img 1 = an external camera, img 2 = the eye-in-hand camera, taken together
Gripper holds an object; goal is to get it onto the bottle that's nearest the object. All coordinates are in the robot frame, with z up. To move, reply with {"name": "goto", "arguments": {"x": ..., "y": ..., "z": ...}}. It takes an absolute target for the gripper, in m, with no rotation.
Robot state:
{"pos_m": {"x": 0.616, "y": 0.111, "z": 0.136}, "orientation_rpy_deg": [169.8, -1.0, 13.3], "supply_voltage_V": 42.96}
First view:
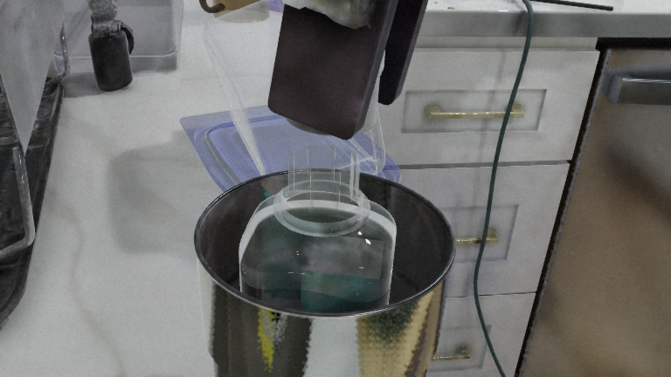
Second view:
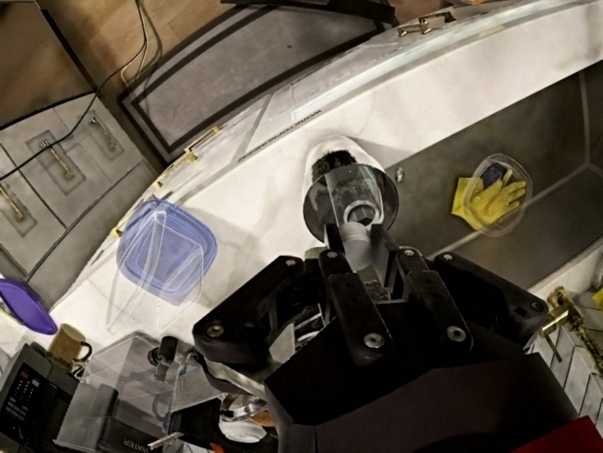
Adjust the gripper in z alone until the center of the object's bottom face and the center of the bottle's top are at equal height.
{"name": "goto", "arguments": {"x": 0.616, "y": 0.111, "z": 0.130}}
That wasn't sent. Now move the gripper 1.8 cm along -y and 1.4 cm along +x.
{"name": "goto", "arguments": {"x": 0.630, "y": 0.093, "z": 0.136}}
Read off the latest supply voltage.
42.96 V
